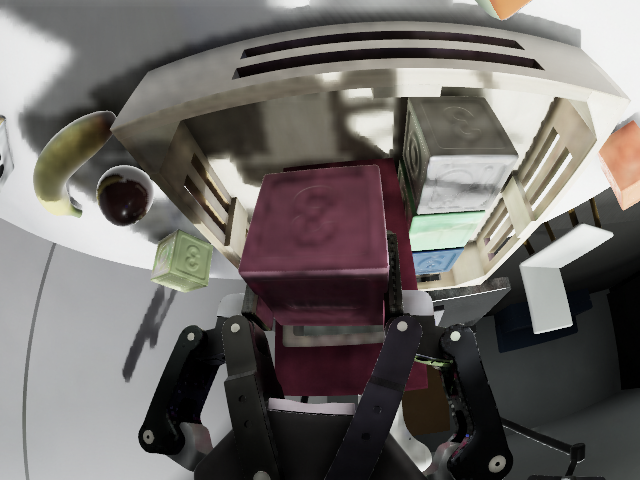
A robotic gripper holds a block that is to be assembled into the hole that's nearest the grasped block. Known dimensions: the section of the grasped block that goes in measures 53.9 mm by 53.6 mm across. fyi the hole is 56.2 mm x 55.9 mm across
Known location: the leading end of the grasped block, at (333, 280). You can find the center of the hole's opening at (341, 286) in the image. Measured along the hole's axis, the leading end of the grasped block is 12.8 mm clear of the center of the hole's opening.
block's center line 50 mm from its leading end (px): (317, 219)
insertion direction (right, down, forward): [0.13, 0.46, 0.88]
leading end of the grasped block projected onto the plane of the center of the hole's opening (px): (335, 287)

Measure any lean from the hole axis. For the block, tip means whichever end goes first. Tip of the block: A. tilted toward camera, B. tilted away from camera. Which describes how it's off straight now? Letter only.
A

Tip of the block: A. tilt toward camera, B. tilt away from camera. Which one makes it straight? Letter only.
B

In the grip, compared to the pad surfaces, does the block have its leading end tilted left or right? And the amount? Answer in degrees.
0 degrees

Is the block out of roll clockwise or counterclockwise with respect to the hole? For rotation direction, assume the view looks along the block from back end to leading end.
clockwise

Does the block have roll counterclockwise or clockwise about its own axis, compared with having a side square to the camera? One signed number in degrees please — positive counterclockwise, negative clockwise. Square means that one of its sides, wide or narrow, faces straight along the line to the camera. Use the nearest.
-16

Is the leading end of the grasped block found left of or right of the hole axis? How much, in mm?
left, 3.3 mm
